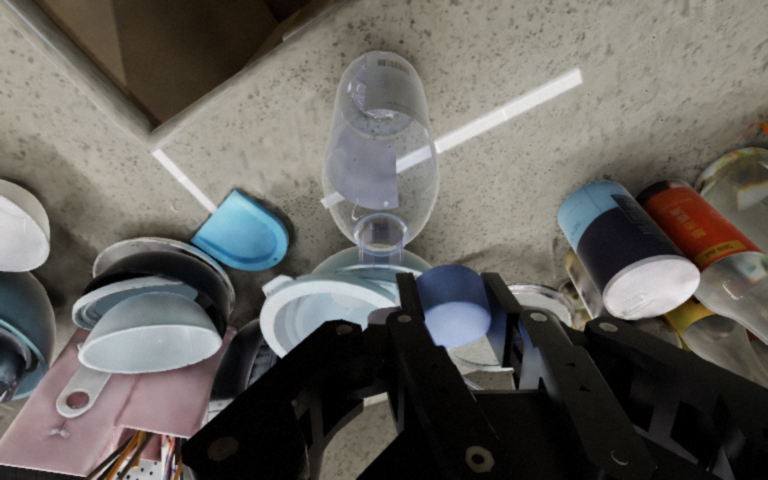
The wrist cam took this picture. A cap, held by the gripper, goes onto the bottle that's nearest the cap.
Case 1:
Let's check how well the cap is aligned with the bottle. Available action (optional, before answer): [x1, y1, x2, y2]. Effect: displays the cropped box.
[260, 90, 570, 400]
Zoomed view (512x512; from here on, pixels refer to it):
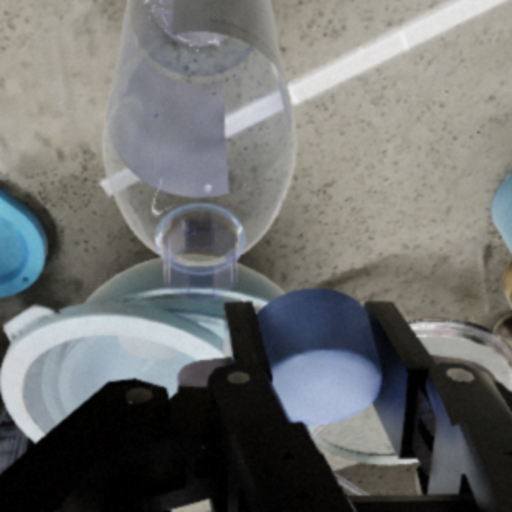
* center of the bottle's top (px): (200, 274)
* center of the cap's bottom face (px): (309, 330)
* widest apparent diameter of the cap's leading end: 120 px
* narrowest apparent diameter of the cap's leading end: 79 px
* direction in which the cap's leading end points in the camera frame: [-0.01, -0.65, 0.76]
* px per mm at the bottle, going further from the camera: 2.4
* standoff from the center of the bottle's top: 41.1 mm
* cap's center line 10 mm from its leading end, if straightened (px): (314, 360)
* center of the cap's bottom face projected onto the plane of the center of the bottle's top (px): (291, 230)
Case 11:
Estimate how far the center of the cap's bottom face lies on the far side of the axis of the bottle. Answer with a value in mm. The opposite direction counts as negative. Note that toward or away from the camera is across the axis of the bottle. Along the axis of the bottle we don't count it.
-14.8
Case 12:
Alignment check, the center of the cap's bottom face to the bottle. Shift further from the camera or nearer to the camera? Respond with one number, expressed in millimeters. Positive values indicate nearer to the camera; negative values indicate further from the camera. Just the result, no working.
-14.8
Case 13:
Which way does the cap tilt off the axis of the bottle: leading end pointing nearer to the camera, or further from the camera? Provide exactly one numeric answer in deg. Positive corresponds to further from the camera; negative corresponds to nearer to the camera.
-1
